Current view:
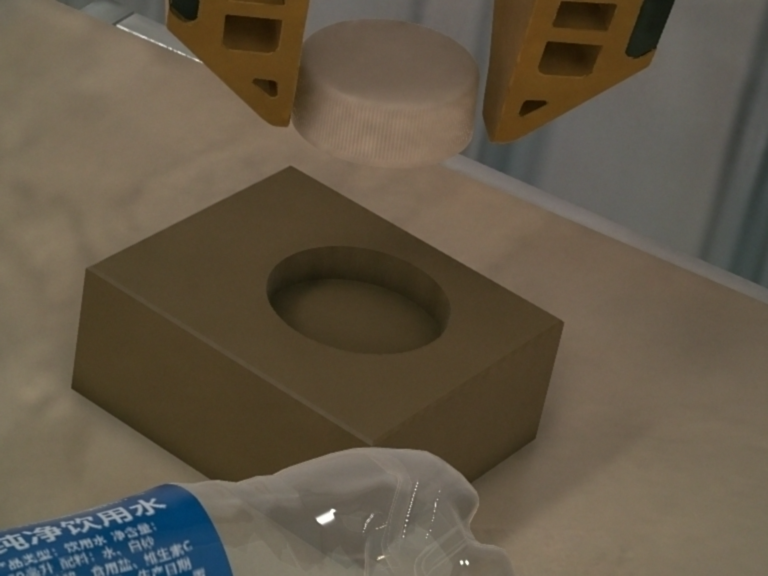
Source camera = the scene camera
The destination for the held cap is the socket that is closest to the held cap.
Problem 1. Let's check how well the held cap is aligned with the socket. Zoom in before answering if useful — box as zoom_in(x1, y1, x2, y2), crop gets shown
zoom_in(160, 0, 570, 410)
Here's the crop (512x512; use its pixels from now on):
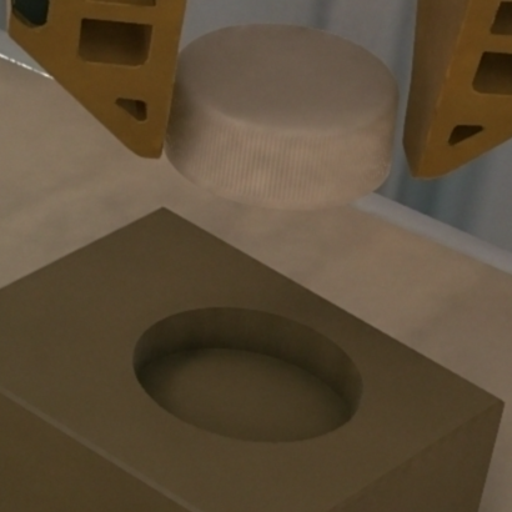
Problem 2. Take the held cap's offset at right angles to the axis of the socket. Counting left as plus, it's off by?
2.2 mm
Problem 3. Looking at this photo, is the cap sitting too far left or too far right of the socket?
It's sitting too far left.
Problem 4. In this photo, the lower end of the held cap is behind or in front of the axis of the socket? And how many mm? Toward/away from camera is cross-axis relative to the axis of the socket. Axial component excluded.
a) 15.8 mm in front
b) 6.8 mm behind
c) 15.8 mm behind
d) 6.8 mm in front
c
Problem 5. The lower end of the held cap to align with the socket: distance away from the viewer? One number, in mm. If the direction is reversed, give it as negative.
-15.8
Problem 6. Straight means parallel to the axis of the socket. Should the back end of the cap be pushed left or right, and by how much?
Right, 3.3°
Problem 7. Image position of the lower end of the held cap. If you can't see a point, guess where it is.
(276,150)
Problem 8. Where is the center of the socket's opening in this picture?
(248,372)
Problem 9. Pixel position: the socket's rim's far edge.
(260,310)
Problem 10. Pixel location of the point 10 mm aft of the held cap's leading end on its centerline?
(283,94)
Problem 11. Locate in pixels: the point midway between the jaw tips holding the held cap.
(278,157)
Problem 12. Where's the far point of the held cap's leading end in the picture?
(287,95)
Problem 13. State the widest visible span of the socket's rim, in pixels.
234 px
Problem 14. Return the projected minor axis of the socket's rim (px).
130 px
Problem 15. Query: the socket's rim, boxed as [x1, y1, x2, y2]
[133, 307, 363, 442]
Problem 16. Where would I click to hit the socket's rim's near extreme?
(235,439)
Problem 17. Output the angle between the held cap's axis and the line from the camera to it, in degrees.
60.1 degrees
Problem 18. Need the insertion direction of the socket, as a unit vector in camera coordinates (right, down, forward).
[-0.16, 0.82, 0.55]
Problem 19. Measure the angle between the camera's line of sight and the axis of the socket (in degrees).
56.2 degrees
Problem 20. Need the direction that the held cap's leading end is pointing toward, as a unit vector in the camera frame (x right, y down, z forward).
[-0.11, 0.83, 0.55]
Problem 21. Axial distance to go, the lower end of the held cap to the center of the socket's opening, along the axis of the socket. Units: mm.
31.4 mm
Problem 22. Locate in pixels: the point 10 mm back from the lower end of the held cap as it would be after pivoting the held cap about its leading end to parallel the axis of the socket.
(287,95)
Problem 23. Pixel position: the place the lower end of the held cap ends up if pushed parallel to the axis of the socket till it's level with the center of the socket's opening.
(245,316)
